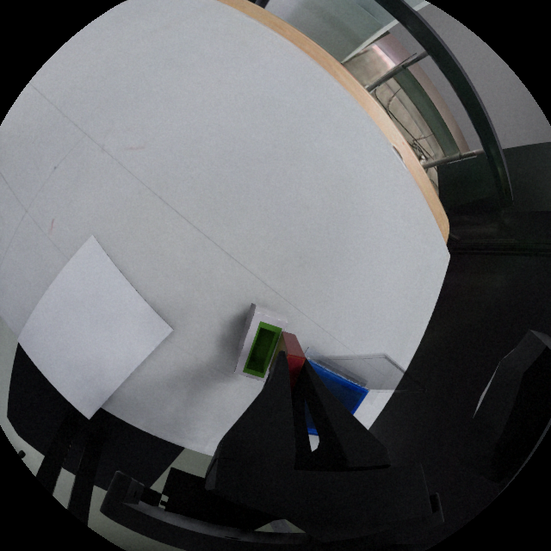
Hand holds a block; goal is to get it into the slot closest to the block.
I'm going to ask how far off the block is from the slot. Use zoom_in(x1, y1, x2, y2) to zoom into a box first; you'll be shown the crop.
zoom_in(200, 290, 320, 410)
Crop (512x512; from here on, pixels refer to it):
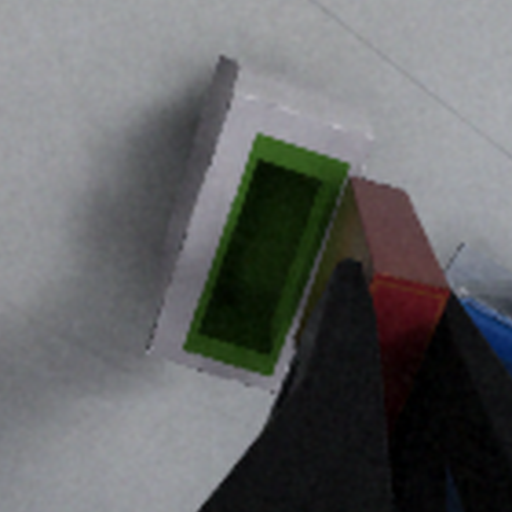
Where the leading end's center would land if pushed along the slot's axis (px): x=346, y=254
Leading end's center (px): x=348, y=264
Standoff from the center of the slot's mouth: 4.7 mm

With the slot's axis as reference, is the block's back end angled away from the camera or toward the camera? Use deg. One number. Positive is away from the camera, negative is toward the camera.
1
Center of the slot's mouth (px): x=264, y=261
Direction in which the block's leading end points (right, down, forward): [-0.05, -0.04, 1.00]

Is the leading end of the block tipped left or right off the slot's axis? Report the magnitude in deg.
Left, 1°

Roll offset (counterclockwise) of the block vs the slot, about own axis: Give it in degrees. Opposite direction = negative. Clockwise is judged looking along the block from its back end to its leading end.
2
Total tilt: 1°
